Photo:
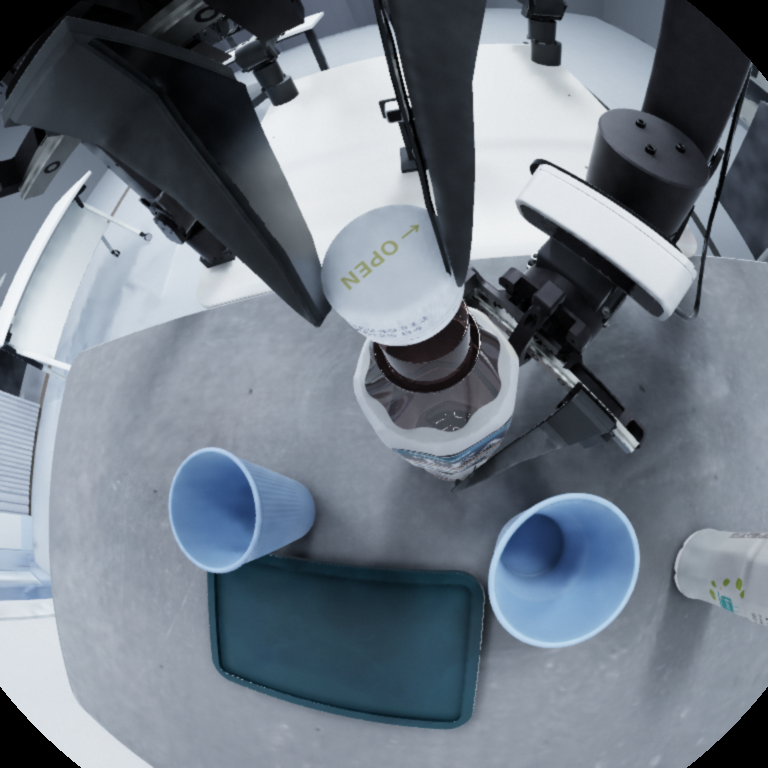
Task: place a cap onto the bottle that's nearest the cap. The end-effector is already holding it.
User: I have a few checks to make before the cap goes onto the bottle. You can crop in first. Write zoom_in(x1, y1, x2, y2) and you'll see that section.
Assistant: zoom_in(310, 210, 540, 440)
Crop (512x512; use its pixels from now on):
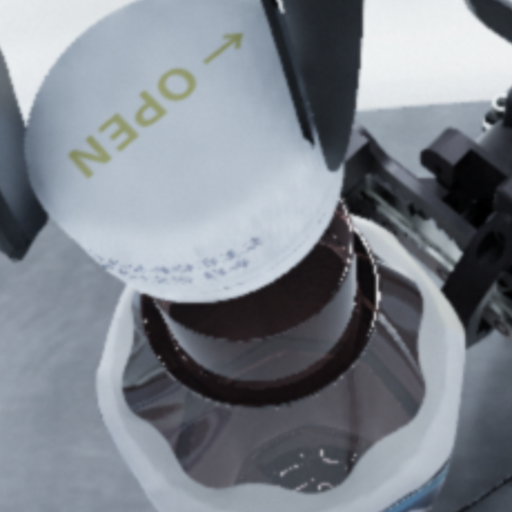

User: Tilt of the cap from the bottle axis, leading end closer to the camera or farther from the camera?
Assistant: Farther

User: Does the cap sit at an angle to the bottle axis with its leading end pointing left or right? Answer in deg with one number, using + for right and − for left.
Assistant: 7

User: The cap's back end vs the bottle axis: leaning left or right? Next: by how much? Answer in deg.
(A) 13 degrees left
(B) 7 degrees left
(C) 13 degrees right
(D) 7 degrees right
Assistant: B

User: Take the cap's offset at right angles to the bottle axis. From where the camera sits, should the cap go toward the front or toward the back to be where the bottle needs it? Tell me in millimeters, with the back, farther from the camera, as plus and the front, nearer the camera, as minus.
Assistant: -6 mm

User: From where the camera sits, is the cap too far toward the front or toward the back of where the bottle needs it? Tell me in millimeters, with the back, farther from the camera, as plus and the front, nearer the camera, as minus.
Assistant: +6 mm
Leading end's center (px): (207, 175)
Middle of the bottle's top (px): (245, 239)
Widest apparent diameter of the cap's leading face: 270 px
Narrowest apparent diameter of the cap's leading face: 228 px
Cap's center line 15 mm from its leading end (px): (162, 101)
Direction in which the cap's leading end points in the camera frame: [0.32, 0.21, 0.92]
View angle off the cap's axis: 33 degrees
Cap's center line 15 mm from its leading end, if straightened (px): (177, 86)
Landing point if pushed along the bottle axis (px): (216, 200)
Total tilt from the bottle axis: 8 degrees
